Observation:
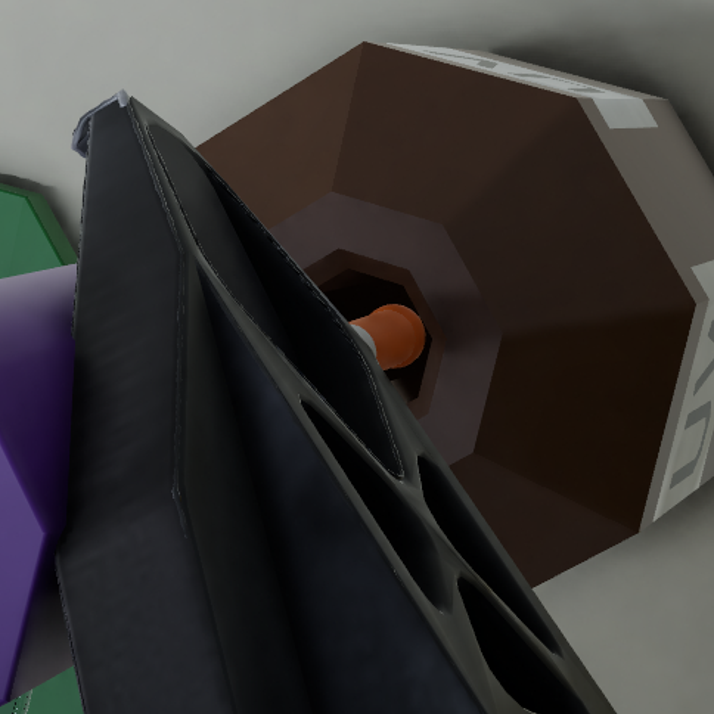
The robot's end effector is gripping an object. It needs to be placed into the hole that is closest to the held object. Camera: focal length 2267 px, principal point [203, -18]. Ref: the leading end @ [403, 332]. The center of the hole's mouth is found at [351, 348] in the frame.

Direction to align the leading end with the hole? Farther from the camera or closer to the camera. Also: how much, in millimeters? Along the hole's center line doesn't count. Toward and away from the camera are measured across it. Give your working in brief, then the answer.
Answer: Leading end at [403, 332], hole at [351, 348]
Gap along the axis ≈ 2.9 mm
Pushed straight in, it lands at [416, 328]
Its miss has a component of 67.2 px closer to the camera
Scale that way ≈ 12.52 px/mm
Offset = 67.2 / 12.52 = 5.4 mm
Answer: 5.4 mm farther
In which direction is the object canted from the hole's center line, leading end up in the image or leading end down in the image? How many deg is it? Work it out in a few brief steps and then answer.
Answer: Leading end at [403, 332]
50 mm back along its center line: [109, 443]
If it were straight, that would be at [104, 416]
The difference has a component of 27.9 px down in the image
At about 19.05 px/mm, that's 27.9 / 19.05 = 1.5 mm
Its back end leans asin(1.5 / 50) = 2° that way, so its leading end points up in the image
Answer: 2° up
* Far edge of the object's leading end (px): [377, 339]
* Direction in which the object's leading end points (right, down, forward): [0.39, 0.02, 0.92]
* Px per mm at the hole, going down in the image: 13.4
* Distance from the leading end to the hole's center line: 5.4 mm
